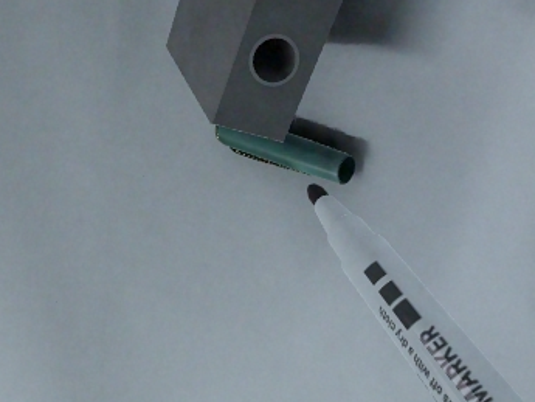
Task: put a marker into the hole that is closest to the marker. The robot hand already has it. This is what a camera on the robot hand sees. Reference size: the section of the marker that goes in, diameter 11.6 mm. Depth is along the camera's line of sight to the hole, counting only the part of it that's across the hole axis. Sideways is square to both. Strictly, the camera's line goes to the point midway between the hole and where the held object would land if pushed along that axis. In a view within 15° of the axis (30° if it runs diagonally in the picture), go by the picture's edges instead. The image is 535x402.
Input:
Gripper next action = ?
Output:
Shift the marker 12.9 mm right and 11.6 mm toward the camera. Then slide it straight in.
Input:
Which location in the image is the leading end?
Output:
[310, 186]
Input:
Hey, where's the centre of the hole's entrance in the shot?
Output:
[274, 60]
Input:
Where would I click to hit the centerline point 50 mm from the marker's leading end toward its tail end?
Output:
[413, 318]
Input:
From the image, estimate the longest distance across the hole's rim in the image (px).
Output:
45 px
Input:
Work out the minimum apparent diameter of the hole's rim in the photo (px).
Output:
42 px
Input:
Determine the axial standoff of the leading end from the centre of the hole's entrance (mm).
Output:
36.9 mm
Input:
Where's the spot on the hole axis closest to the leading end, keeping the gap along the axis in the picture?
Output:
[327, 121]
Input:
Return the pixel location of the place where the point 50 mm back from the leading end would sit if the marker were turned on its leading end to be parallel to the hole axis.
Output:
[406, 320]
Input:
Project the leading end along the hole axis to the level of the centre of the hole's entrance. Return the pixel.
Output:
[262, 119]
